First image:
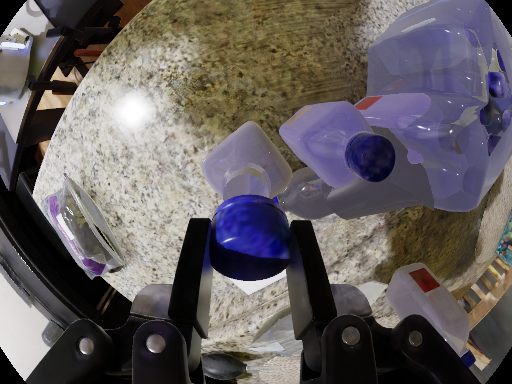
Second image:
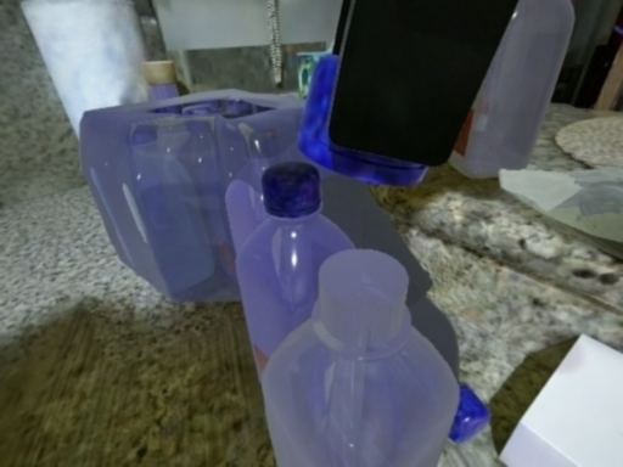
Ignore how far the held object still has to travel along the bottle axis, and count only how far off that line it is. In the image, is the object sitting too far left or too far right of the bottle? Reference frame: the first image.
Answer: Right
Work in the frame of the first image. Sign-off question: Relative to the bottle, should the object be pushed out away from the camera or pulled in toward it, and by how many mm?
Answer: Out away from the camera, 1.9 mm
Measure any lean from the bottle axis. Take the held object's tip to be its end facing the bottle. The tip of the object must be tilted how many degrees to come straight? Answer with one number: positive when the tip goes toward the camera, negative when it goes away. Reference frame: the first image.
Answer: -15°
